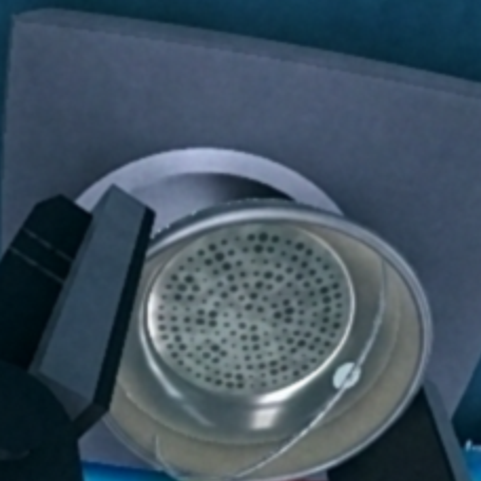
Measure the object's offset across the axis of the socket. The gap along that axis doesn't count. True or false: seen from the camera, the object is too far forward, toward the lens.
True
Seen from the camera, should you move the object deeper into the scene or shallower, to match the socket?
Deeper
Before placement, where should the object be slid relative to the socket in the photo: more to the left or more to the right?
It should be slid more to the left.
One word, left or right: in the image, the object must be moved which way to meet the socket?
left
